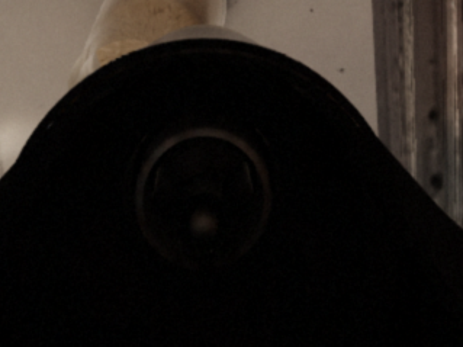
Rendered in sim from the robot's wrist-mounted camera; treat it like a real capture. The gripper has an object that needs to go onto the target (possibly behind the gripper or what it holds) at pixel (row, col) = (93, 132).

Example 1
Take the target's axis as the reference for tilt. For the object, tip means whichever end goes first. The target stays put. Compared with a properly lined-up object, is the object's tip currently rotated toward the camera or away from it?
The tip is rotated 11° away from the camera.

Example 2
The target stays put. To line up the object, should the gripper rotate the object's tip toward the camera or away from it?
Rotate the tip 11° toward the camera.

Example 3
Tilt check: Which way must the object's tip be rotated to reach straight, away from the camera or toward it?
The tip must be rotated 11° toward the camera.

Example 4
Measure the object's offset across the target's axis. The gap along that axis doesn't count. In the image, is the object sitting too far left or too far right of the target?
Right
